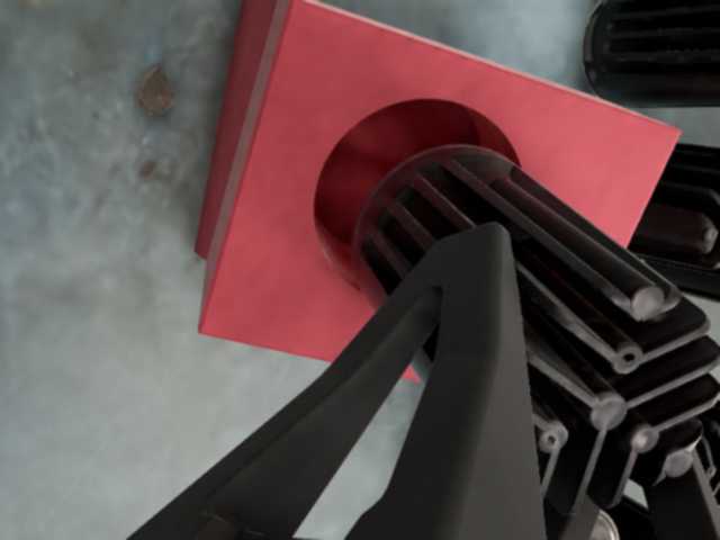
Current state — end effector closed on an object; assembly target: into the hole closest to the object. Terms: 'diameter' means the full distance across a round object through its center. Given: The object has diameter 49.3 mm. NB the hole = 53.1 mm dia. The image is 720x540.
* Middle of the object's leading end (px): (447, 241)
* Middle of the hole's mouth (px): (421, 207)
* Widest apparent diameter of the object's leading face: 201 px
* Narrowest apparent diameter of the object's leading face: 174 px
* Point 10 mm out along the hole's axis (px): (430, 220)
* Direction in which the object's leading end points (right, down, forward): [-0.23, -0.39, 0.89]
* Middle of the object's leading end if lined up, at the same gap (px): (424, 212)
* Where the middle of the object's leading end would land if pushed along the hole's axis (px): (444, 236)
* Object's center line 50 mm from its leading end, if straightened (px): (515, 335)
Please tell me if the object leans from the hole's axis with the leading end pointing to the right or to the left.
Left
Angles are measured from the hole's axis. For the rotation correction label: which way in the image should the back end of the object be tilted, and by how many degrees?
Left, 5°
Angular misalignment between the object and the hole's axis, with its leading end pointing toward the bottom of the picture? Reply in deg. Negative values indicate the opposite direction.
-1
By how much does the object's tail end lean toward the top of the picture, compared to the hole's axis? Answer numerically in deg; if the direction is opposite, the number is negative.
-1
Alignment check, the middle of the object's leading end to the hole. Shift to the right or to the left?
Left
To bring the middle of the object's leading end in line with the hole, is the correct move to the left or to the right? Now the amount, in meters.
Left, 0.006 m
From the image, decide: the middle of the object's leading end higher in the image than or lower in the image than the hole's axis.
Lower
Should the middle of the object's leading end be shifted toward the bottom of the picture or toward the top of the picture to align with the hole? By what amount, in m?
Up, 0.008 m
